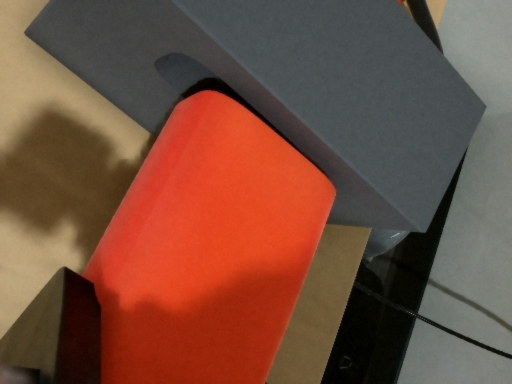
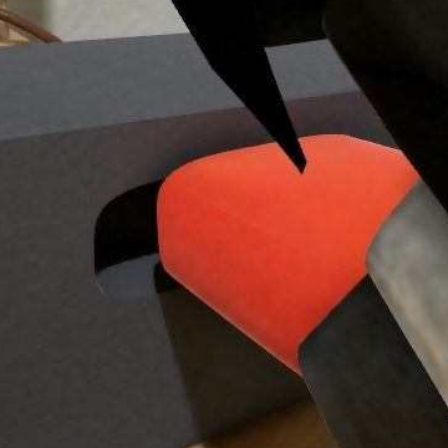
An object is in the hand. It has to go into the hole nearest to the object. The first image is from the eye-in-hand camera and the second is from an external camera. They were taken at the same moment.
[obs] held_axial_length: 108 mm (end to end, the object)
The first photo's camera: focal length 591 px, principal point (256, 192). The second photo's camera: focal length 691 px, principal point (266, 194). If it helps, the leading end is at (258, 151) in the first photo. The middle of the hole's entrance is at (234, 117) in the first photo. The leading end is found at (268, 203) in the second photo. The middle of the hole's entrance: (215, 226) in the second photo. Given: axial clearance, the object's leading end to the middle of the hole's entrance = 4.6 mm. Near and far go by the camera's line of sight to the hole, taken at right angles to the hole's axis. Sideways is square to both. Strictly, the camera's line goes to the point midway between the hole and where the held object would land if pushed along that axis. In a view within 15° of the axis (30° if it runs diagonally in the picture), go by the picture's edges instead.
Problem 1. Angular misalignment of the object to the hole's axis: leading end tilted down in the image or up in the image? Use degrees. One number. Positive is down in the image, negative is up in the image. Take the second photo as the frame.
9
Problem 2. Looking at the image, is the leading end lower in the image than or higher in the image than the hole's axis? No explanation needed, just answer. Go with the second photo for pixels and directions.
higher
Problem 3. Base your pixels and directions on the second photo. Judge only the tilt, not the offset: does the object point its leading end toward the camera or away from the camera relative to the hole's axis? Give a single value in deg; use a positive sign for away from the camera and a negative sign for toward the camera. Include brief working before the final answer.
Leading end at (268, 203)
20 mm back along its center line: (344, 238)
If it were straight, that would be at (340, 266)
The difference has a component of 13.4 px toward the camera
At about 4.41 px/mm, that's 13.4 / 4.41 = 3.0 mm
Its tail end leans asin(3.0 / 20) = 9° that way, so its leading end points away from the camera
=> 9
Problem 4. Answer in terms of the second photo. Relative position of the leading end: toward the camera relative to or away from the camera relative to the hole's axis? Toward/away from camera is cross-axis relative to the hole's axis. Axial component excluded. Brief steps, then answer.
The second photo: leading end at (268, 203), hole at (215, 226)
The first photo: leading end at (258, 151), hole at (234, 117)
Let g be the gap along the axis, d the offset away from the second photo's camera, and s the offset downward in the second photo
s ≈ -8.9 mm
In the second photo it looks 3.4 mm out along the axis: 0.67 g + 0.74 d + 0.04 s = 3.4
In the first photo it looks 3.4 mm out along the axis: 0.93 g + 0.34 d + 0.14 s = 3.4
Solving: g = 4.7 mm, d = 0.8 mm
=> away
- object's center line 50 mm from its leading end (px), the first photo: (162, 362)
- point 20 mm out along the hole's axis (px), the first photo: (188, 189)
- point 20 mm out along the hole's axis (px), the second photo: (278, 291)
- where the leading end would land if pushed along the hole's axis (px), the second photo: (254, 190)
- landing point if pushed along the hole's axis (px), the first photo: (268, 134)
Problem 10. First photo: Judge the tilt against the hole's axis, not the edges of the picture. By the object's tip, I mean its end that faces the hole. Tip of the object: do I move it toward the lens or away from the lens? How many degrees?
Toward the lens, 11°
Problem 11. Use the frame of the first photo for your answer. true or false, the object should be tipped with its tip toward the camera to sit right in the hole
true
